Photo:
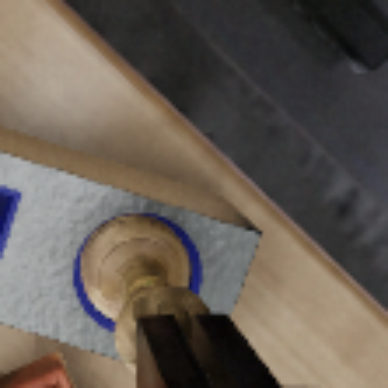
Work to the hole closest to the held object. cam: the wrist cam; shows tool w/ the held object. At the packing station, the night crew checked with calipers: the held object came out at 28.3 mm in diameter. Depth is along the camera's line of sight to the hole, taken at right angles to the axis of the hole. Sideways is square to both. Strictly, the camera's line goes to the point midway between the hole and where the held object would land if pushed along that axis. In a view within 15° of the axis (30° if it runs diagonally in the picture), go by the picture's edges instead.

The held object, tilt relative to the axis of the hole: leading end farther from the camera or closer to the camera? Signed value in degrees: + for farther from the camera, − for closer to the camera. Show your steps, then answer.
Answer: Leading end at [132, 264]
30 mm back along its center line: [154, 310]
If it were straight, that would be at [153, 308]
The difference has a component of 2.3 px farther from the camera
At about 4.15 px/mm, that's 2.3 / 4.15 = 0.6 mm
Its tail end leans asin(0.6 / 30) = 1° that way, so its leading end points closer to the camera
Answer: -1
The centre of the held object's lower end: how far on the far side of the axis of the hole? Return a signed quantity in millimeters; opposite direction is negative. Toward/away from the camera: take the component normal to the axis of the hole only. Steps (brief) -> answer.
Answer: Leading end at [132, 264], hole at [137, 275]
Gap along the axis ≈ 1.5 mm
Pushed straight in, it lands at [131, 262]
Its miss has a component of 14.2 px closer to the camera
Scale that way ≈ 3.57 px/mm
Offset = 14.2 / 3.57 = 4.0 mm
Answer: -4.0
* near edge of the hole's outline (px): [115, 227]
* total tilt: 1°
